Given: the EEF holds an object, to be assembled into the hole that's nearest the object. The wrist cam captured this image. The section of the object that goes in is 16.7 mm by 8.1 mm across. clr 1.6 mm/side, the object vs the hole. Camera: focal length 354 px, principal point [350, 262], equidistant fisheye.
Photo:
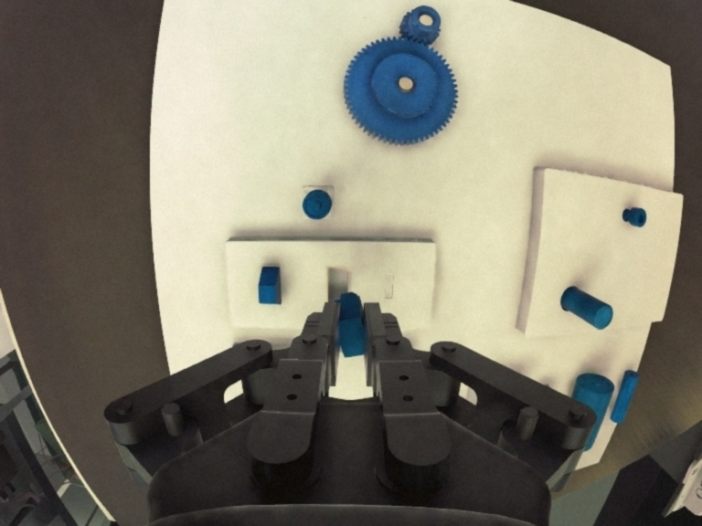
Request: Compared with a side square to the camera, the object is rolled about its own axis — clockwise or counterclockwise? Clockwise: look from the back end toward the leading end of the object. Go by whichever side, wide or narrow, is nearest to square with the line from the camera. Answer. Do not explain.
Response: counterclockwise

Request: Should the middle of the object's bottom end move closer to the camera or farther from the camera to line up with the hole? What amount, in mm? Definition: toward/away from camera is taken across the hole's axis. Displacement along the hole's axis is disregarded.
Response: closer, 6 mm

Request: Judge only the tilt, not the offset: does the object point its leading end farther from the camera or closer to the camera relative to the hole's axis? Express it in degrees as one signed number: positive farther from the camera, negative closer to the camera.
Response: -13.0

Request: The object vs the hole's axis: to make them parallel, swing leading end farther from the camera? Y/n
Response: yes

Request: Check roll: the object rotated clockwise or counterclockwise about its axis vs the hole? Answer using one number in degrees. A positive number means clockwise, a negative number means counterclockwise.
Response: -14.4

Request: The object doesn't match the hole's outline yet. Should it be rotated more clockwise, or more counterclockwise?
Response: It should be rotated more clockwise.
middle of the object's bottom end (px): [352, 306]
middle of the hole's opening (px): [338, 285]
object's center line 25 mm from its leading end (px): [352, 337]
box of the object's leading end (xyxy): [340, 291, 362, 320]
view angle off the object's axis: 33.6°
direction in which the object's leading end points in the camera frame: [0.01, -0.45, 0.89]
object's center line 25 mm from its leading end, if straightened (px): [356, 326]
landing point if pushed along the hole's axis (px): [349, 293]
